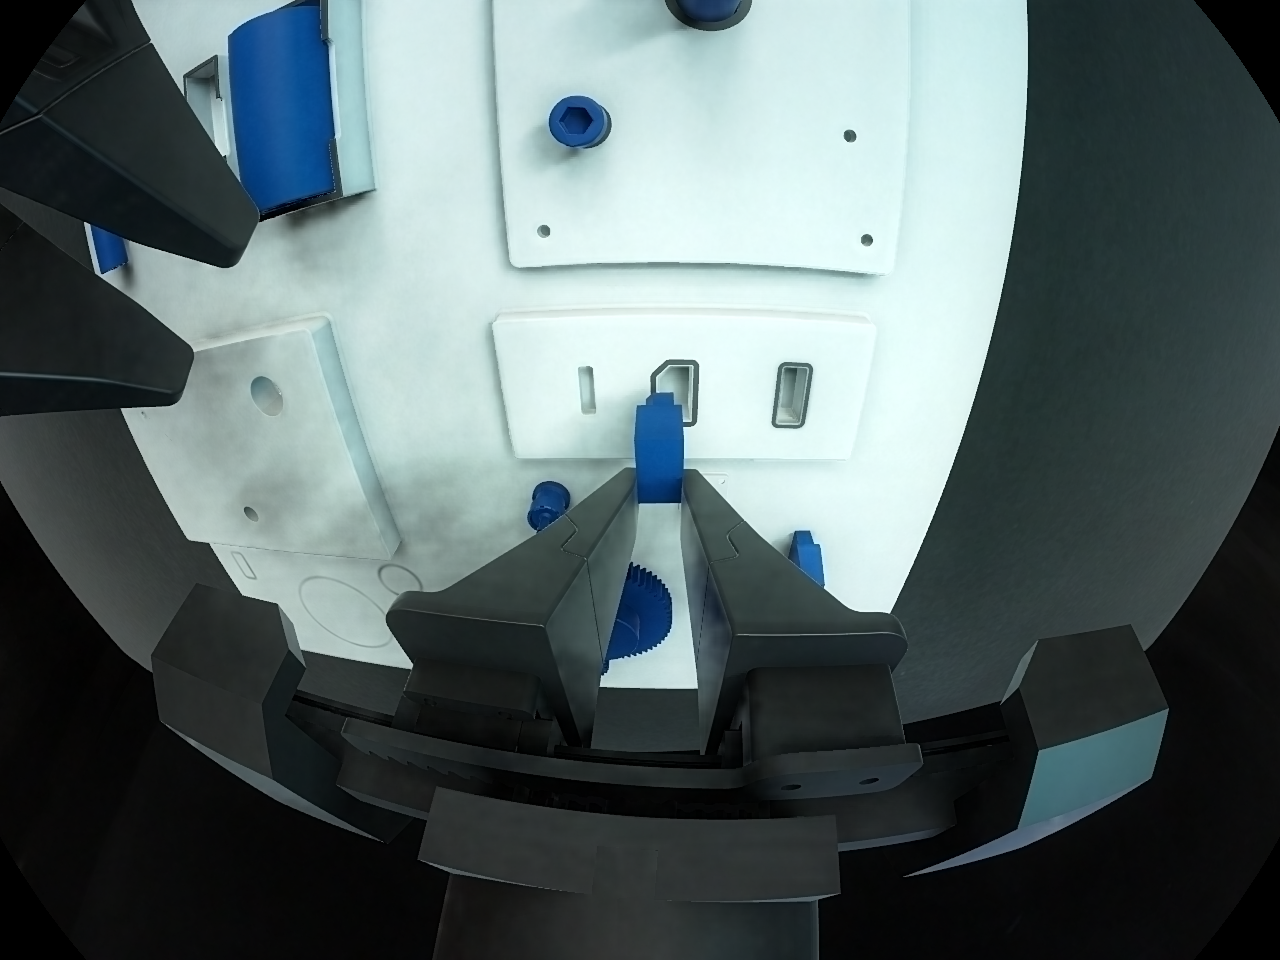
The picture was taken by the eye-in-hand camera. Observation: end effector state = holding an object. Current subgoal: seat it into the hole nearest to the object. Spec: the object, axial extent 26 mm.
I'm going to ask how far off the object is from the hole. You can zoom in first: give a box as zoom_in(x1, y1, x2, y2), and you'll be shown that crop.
zoom_in(590, 360, 780, 550)
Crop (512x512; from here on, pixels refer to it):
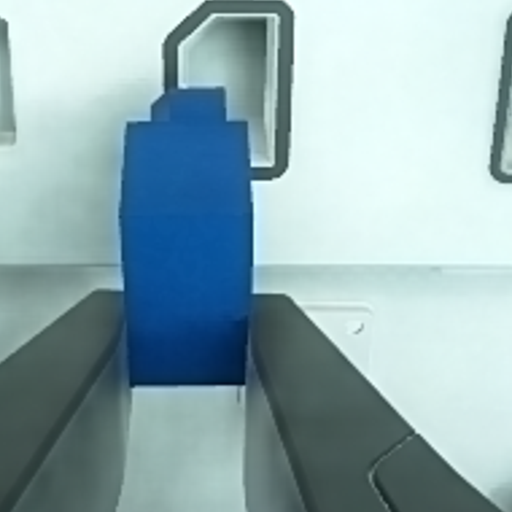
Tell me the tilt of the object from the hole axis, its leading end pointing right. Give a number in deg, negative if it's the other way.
0
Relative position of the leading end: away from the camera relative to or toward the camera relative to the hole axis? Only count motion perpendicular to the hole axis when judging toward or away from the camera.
away
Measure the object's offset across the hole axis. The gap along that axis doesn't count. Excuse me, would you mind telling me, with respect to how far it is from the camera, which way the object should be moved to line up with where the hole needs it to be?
Nearer the camera
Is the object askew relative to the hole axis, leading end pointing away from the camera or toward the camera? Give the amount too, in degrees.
toward, 4°
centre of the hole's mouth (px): [227, 92]
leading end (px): [189, 152]
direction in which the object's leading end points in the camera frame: [0.03, -0.65, 0.76]
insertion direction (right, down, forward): [0.04, -0.59, 0.81]
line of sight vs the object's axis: 33°
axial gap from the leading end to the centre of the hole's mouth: 8.8 mm
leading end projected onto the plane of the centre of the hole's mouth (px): [189, 115]
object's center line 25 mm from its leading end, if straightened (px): [188, 280]
